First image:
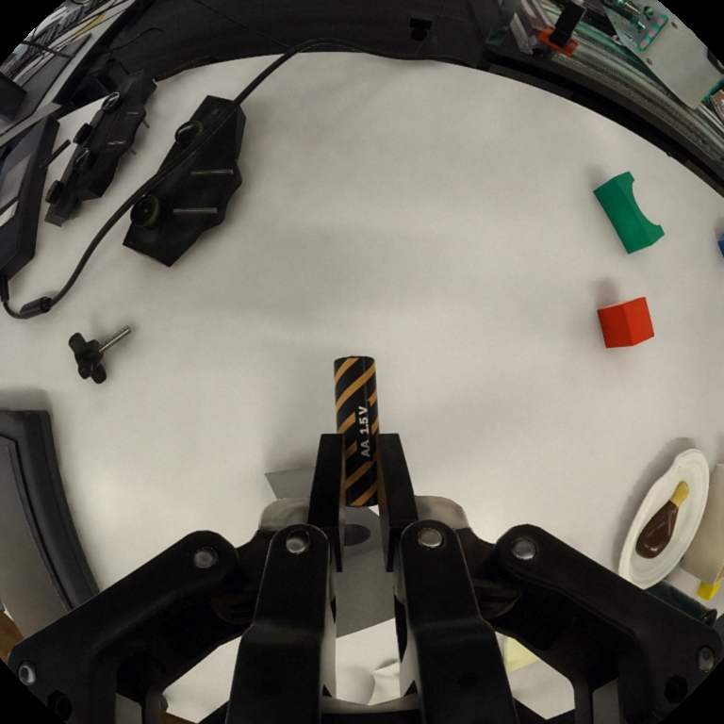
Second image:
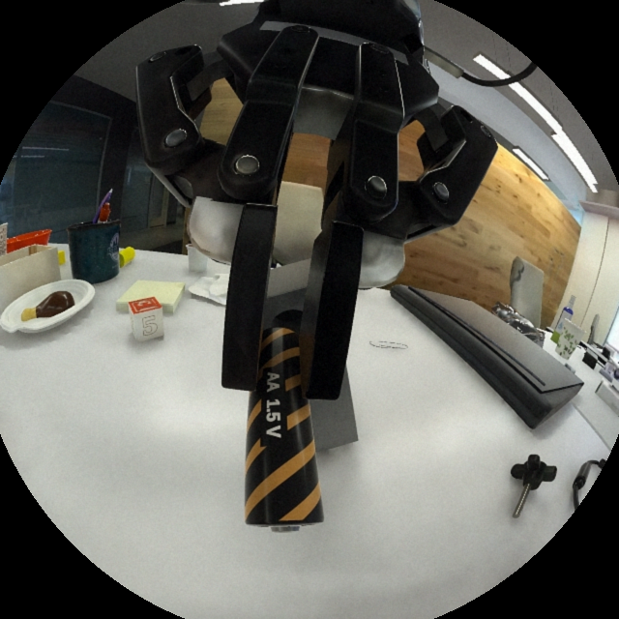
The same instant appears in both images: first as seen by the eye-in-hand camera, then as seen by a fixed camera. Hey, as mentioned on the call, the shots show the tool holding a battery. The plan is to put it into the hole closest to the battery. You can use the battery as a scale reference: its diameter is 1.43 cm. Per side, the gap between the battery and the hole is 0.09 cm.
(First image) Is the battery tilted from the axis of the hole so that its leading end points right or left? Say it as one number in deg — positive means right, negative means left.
-1
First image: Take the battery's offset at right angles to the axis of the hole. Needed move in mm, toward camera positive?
-2.5 mm
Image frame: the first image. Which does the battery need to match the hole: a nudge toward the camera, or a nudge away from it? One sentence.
It needs a nudge away from the camera.
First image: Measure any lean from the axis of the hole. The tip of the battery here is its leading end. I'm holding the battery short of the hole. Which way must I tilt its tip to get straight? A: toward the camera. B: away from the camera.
B
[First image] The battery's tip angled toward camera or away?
toward
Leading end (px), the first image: (362, 502)
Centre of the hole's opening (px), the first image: (348, 534)
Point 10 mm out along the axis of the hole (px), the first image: (345, 510)
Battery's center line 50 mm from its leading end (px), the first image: (353, 356)
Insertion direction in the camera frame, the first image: [0.06, 1.00, -0.01]
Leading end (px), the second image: (278, 344)
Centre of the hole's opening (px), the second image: (292, 330)
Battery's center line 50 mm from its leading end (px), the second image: (285, 532)
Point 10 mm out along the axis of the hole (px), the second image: (295, 345)
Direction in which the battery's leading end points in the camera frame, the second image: [-0.10, -0.58, 0.81]
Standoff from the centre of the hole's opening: 13.5 mm
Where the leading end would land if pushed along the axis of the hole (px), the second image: (277, 322)
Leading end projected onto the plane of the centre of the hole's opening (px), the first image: (364, 536)
